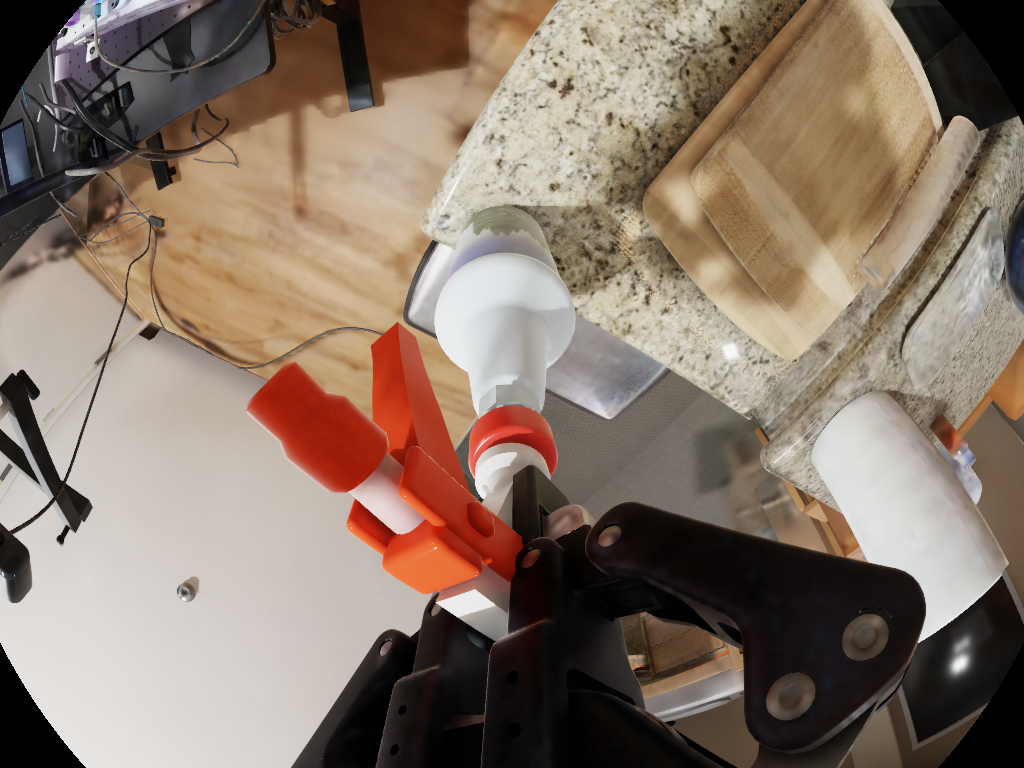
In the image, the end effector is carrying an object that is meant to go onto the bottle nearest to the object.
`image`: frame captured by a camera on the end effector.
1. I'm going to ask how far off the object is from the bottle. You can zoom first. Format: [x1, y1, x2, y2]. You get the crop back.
[420, 400, 580, 560]
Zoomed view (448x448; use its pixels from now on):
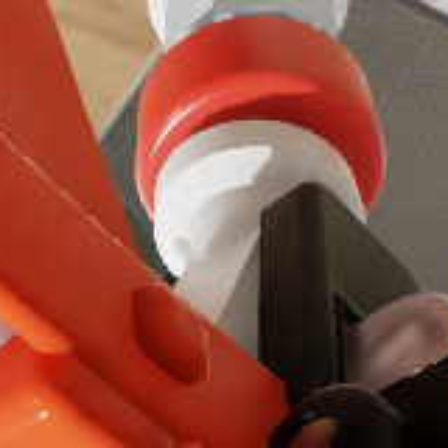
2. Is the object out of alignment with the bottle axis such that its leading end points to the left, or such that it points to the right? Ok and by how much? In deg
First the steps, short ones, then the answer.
Leading end at (255, 117)
10 mm back along its center line: (260, 159)
If it were straight, that would be at (258, 170)
The difference has a component of 2.8 px to the right
At about 7.47 px/mm, that's 2.8 / 7.47 = 0.4 mm
Its back end leans asin(0.4 / 10) = 2° that way, so its leading end points to the left
=> 2° left
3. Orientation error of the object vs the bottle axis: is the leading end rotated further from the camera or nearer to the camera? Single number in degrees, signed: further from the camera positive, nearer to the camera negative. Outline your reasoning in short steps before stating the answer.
If it were straight, the object would be seen about 46° from end-on
It's seen about 35° from end-on
Its back end leans 46 - 35 = 11° nearer to the camera, so its leading end points further from the camera
=> 11
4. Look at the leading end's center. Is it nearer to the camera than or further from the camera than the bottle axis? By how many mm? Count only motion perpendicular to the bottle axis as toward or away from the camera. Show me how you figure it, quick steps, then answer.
Leading end at (255, 117), bottle at (252, 70)
Gap along the axis ≈ 11.7 mm
Pushed straight on, it lands at (252, 61)
Its miss has a component of 9.1 px nearer to the camera
Scale that way ≈ 4.86 px/mm
Offset = 9.1 / 4.86 = 1.9 mm
=> 1.9 mm nearer
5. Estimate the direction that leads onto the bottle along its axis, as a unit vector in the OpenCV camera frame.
[-0.04, -0.61, 0.79]
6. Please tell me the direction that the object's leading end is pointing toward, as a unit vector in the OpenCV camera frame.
[-0.07, -0.44, 0.90]
